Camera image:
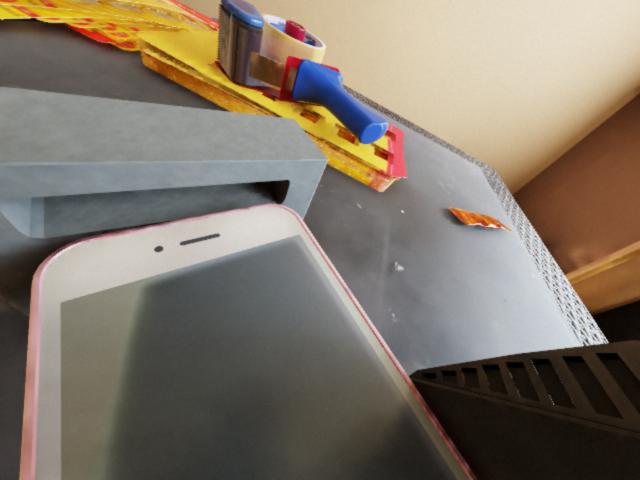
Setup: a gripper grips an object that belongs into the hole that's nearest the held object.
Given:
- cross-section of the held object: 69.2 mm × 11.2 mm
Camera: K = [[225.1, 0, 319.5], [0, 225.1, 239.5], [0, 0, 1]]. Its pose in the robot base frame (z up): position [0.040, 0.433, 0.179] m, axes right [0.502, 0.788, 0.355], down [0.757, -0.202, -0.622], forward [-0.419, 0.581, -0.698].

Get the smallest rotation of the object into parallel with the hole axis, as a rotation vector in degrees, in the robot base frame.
[0, 1, 0]
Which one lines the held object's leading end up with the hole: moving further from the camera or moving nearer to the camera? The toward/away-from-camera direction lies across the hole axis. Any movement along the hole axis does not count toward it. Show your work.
Leading end at (194, 226), hole at (188, 203)
Gap along the axis ≈ 3.7 mm
Pushed straight in, it lands at (191, 218)
Its miss has a component of 15.1 px further from the camera
Scale that way ≈ 2.2 px/mm
Offset = 15.1 / 2.2 = 6.9 mm
Answer: Nearer
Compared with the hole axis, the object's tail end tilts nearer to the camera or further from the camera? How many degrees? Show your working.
If it were straight, the object would be seen about 49° from end-on
It's seen about 48° from end-on
Its tail end leans 49 - 48 = 1° nearer to the camera, so its leading end points further from the camera
Answer: Nearer, 1 degree
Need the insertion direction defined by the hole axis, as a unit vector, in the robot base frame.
[-1.00, 0.00, 0.00]
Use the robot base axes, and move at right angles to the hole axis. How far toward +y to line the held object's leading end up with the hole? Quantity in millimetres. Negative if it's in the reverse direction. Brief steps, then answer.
Move to the right ≈ 0.6 mm, along [0.00, 0.98, 0.18]
Move further from the camera ≈ -6.9 mm, along [0.00, 0.18, -0.98]
y: 0.6 × 0.98 + -6.9 × 0.18 = -0.7 mm
Answer: -0.7
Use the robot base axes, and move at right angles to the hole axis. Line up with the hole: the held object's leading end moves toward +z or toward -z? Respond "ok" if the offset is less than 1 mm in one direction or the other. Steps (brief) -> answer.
Move to the right ≈ 0.6 mm, along [0.00, 0.98, 0.18]
Move further from the camera ≈ -6.9 mm, along [0.00, 0.18, -0.98]
z: 0.6 × 0.18 + -6.9 × -0.98 = 6.9 mm
Answer: +z
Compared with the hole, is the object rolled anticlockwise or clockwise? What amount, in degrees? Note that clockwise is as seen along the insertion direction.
Anticlockwise, 4 degrees
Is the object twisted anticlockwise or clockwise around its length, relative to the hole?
Anticlockwise
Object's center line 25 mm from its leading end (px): (217, 289)
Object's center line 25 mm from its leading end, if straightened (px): (217, 290)
